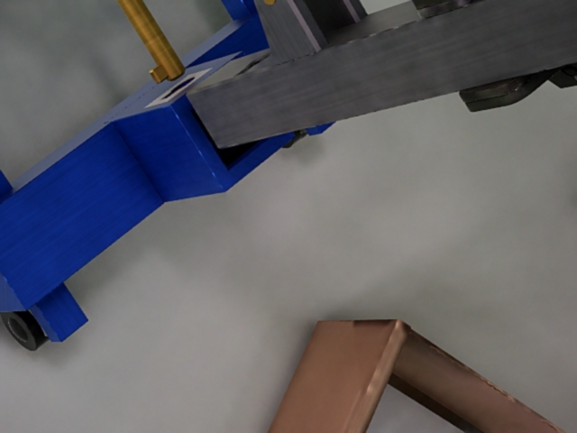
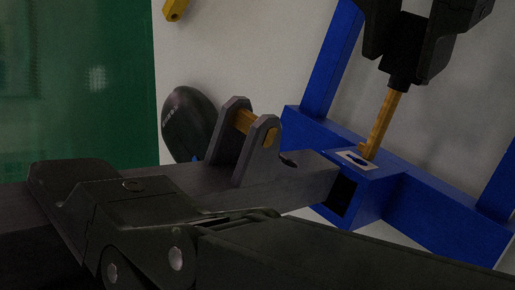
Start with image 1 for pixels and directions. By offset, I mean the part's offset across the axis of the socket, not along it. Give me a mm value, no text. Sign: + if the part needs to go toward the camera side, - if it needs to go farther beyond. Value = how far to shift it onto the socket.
-9
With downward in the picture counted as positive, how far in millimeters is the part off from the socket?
-5 mm
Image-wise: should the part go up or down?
Down
